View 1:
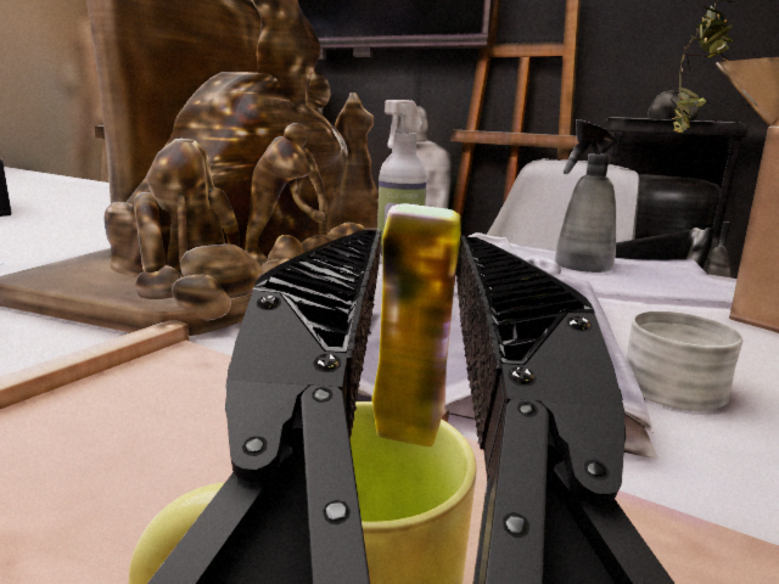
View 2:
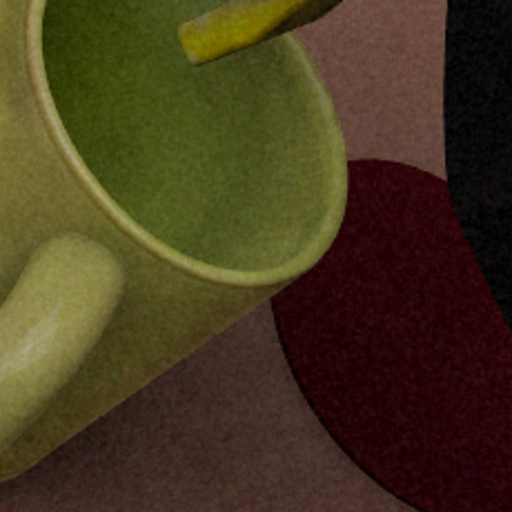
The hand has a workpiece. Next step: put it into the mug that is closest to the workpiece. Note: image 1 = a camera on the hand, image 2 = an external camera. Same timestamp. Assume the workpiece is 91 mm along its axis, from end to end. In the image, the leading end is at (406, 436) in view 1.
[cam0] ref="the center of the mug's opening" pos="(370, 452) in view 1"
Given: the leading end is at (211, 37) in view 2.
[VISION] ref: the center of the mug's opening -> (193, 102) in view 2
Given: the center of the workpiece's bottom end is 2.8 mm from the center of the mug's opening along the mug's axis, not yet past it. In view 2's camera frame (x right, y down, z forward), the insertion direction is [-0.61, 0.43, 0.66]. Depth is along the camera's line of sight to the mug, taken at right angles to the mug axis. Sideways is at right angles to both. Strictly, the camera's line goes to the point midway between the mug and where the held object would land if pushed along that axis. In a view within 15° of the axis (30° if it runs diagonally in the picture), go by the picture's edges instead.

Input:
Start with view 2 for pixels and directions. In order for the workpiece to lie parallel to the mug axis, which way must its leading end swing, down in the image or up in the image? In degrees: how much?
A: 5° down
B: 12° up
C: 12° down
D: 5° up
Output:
C
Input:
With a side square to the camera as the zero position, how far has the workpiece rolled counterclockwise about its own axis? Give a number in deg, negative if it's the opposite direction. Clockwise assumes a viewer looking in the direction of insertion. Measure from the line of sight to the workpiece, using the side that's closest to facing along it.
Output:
0
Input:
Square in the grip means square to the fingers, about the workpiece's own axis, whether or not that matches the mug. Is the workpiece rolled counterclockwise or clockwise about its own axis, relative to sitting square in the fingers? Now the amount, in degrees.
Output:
Clockwise, 11°
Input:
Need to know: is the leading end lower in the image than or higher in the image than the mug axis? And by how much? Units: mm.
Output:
Higher, 7.9 mm
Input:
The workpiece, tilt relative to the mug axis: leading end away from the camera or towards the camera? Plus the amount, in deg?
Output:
Towards, 1°
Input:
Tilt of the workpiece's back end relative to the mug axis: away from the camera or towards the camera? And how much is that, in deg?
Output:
Away, 1°
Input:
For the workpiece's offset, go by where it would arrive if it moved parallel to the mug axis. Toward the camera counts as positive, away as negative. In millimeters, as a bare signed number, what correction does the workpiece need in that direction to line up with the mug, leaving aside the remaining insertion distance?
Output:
13.0
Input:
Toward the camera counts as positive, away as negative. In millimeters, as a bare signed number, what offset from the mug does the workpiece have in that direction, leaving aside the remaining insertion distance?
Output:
-13.0
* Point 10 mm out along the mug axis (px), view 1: (370, 428)
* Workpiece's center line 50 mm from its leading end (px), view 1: (413, 327)
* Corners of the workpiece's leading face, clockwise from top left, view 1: (380, 423), (436, 433), (433, 450), (375, 438)
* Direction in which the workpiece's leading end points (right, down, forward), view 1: [-0.04, 0.86, 0.51]
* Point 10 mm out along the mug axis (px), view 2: (225, 78)
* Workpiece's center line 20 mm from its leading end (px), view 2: (288, 6)
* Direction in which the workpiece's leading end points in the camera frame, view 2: [-0.74, 0.25, 0.63]
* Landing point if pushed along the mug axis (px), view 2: (202, 44)
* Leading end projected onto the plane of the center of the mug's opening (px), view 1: (405, 442)
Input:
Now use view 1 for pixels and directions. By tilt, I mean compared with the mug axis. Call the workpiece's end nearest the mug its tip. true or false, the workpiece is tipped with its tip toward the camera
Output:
false
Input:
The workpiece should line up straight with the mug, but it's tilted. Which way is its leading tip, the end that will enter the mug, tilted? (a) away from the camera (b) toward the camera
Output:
a
